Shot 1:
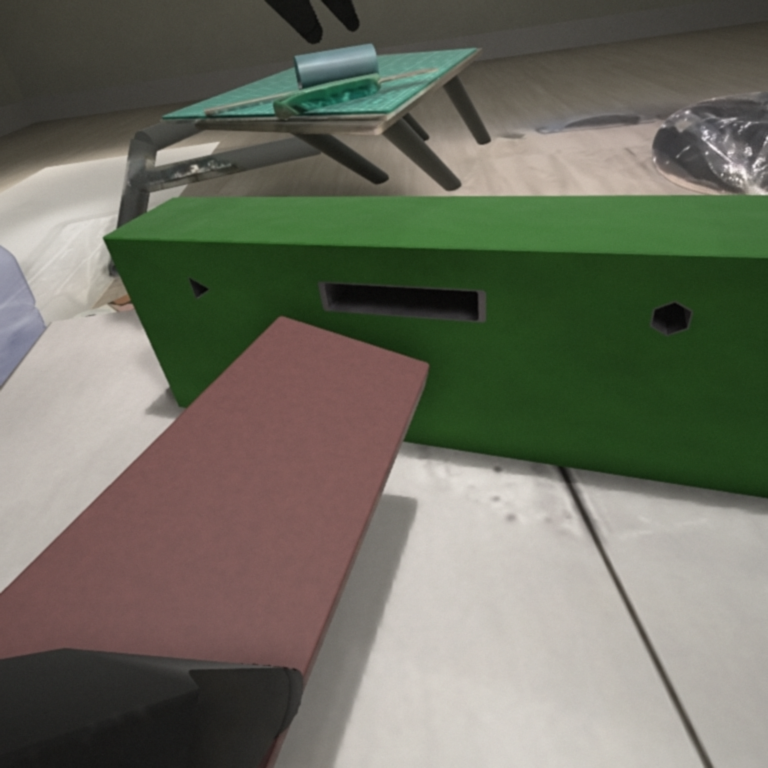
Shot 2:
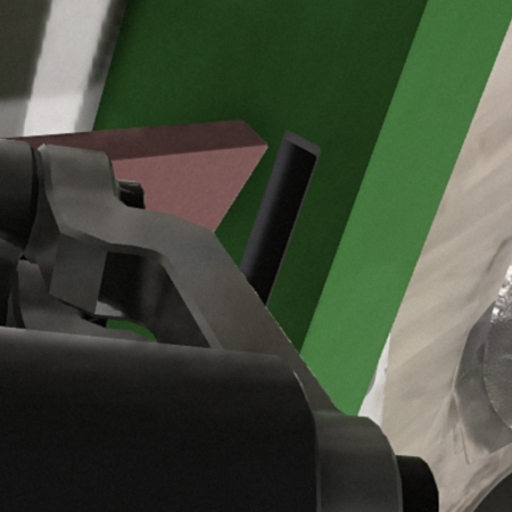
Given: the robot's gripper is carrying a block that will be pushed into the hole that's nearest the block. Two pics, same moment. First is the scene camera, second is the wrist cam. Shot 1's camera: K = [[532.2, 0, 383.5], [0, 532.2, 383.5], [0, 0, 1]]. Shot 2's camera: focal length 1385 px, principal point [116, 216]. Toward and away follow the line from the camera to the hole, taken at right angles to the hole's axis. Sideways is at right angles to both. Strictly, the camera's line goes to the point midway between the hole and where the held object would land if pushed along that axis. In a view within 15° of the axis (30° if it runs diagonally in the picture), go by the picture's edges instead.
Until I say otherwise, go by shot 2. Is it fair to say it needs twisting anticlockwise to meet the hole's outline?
Yes

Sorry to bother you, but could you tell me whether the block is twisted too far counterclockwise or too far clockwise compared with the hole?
Clockwise

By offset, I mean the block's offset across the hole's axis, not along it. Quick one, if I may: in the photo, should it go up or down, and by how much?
Down, 7.6 mm
